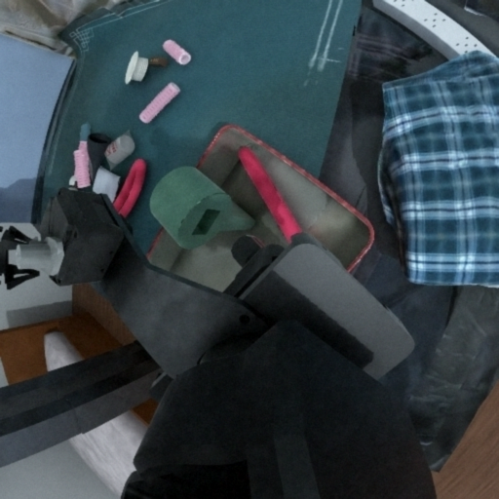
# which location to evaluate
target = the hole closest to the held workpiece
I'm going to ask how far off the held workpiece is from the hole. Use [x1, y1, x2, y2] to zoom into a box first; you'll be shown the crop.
[160, 160, 270, 270]
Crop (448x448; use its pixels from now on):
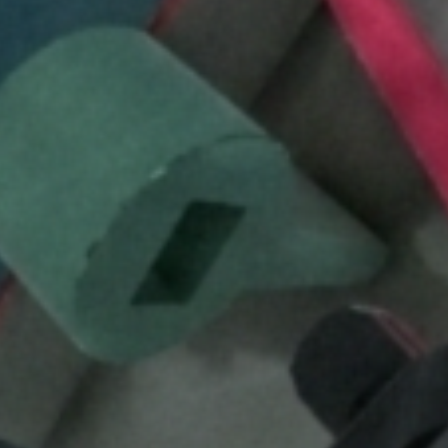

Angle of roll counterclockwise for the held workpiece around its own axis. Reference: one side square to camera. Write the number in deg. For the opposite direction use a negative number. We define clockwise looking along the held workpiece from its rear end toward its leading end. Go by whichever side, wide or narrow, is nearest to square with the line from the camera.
19

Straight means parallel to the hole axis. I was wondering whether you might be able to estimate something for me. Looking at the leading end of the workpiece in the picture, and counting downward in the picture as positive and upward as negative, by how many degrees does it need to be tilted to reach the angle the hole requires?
+4°

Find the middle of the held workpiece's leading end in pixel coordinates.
(327,331)

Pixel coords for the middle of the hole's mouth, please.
(189,254)

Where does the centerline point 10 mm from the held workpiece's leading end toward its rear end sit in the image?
(360,368)

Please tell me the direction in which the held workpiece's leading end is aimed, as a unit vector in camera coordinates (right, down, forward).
[-0.64, -0.70, 0.31]

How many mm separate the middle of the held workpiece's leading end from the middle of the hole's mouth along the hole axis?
34 mm

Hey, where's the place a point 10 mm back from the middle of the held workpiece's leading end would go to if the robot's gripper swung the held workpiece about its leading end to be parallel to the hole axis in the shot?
(363,365)

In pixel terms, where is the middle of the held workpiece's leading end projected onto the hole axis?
(299,361)

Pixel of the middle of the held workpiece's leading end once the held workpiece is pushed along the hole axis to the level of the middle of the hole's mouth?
(214,226)

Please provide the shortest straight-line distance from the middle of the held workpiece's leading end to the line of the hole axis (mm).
8
